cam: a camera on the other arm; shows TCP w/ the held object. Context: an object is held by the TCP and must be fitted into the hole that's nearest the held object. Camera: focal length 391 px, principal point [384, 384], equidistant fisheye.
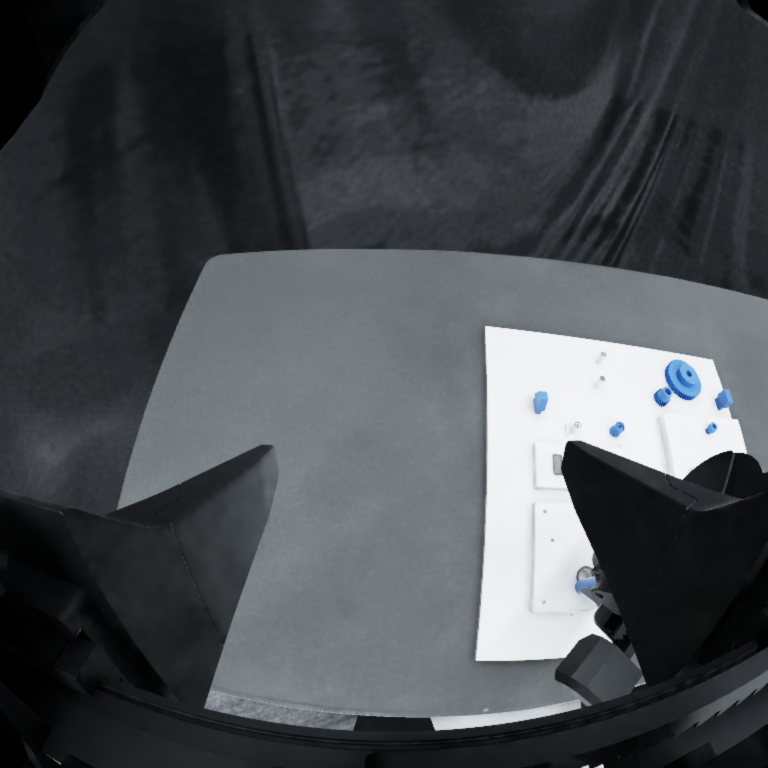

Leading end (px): [581, 586]
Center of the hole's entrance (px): [586, 576]
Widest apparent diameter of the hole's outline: 17 px
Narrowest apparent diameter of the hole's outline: 15 px
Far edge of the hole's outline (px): [593, 575]
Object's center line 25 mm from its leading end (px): [593, 585]
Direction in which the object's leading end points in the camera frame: [0.03, 0.52, 0.85]
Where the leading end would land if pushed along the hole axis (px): [581, 586]
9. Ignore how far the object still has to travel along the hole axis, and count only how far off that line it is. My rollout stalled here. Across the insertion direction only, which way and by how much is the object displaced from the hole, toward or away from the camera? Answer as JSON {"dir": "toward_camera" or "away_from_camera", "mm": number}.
{"dir": "toward_camera", "mm": 6.6}
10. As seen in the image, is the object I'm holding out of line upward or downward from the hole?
downward
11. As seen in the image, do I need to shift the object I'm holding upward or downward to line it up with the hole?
upward
